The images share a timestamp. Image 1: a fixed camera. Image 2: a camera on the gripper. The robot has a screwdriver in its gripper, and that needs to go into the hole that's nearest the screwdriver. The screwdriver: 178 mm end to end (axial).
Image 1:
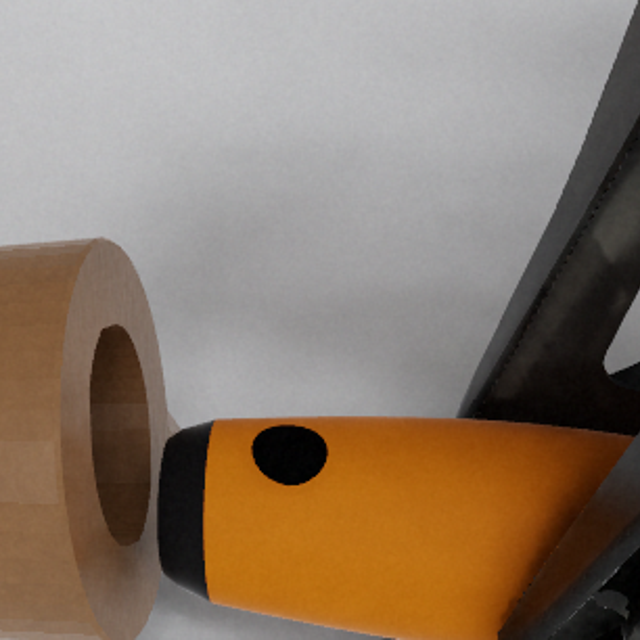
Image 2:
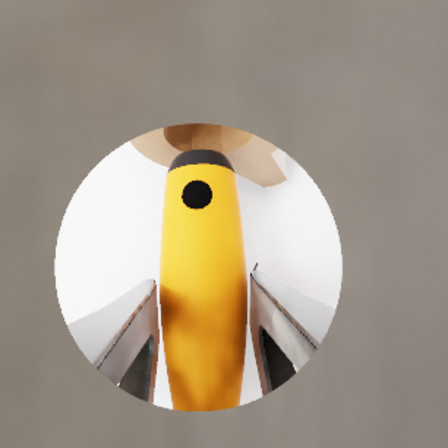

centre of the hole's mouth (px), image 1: (123, 432)
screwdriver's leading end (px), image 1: (166, 504)
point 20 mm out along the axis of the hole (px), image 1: (280, 429)
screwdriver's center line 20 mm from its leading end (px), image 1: (327, 518)
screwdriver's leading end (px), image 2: (200, 160)
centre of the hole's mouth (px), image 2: (209, 130)
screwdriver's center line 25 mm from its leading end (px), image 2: (202, 236)
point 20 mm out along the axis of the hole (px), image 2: (211, 191)
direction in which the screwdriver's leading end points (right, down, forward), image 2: [-0.02, -0.97, 0.23]
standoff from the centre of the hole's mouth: 4 mm
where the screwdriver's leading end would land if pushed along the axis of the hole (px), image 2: (199, 149)
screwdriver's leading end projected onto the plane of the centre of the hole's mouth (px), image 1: (136, 504)
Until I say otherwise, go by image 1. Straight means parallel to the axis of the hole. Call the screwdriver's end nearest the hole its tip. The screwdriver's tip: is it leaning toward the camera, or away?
toward
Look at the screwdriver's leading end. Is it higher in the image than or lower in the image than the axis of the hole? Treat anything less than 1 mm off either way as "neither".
lower
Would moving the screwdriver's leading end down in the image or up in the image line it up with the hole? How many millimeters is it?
9 mm up
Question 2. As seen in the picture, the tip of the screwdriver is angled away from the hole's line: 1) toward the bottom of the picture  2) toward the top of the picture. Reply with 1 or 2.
2
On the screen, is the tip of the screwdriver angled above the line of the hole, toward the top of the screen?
Yes
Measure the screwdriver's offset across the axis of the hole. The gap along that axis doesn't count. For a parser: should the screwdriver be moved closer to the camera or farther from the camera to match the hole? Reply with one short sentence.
It should be moved closer to the camera.
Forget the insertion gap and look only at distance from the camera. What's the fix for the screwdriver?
Move it toward the camera.
